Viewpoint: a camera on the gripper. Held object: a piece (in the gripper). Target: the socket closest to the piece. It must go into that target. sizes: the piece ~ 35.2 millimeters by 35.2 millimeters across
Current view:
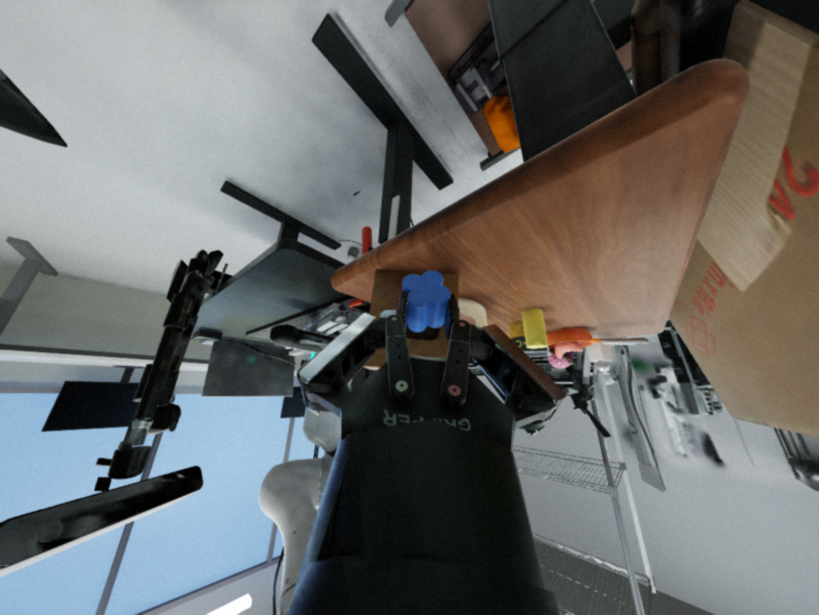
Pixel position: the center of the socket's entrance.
[421, 320]
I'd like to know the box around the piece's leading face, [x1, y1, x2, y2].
[400, 297, 447, 334]
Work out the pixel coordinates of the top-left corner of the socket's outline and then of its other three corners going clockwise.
[403, 300], [441, 303], [439, 341], [399, 337]
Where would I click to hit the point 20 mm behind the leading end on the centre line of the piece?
[424, 302]
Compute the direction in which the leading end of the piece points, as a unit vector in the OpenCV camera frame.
[-0.01, 0.59, 0.81]
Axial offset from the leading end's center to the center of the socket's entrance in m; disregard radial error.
Unclear at this size: probably 0.0020 to 0.0280 m. A closer look would help.
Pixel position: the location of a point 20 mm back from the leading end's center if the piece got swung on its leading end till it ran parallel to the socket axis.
[424, 307]
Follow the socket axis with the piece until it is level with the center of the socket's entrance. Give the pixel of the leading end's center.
[422, 320]
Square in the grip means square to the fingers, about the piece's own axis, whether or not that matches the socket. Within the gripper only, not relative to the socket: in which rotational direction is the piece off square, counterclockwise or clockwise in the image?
Counterclockwise
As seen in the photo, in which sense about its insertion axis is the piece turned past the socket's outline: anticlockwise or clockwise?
anticlockwise
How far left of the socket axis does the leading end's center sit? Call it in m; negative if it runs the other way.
-0.0018
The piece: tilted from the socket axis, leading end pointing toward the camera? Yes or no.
Yes
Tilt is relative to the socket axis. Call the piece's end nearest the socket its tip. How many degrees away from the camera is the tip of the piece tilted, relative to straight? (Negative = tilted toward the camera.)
-17°
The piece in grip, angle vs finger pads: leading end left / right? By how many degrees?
Right, 1 degree
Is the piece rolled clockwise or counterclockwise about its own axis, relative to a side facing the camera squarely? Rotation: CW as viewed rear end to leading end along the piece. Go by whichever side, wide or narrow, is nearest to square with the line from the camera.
Counterclockwise
